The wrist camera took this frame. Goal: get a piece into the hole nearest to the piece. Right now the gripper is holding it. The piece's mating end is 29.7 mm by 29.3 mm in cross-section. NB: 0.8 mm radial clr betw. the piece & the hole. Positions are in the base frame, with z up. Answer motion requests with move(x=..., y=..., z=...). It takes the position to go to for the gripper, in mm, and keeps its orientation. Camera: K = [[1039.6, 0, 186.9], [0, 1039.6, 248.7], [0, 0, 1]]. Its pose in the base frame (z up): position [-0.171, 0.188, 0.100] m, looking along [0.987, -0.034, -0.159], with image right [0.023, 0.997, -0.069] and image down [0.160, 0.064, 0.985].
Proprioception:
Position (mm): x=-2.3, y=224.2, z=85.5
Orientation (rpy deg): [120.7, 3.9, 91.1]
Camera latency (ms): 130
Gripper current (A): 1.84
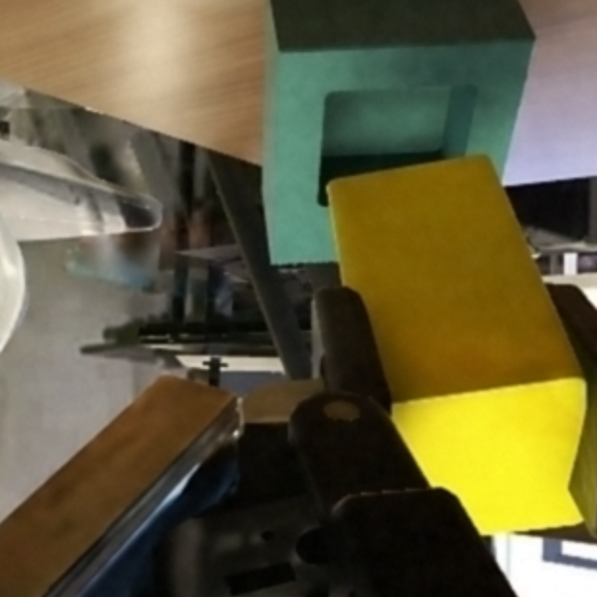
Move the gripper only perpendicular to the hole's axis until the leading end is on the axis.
move(x=1.4, y=226.3, z=88.0)

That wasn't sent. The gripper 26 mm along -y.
move(x=-2.3, y=198.2, z=85.5)
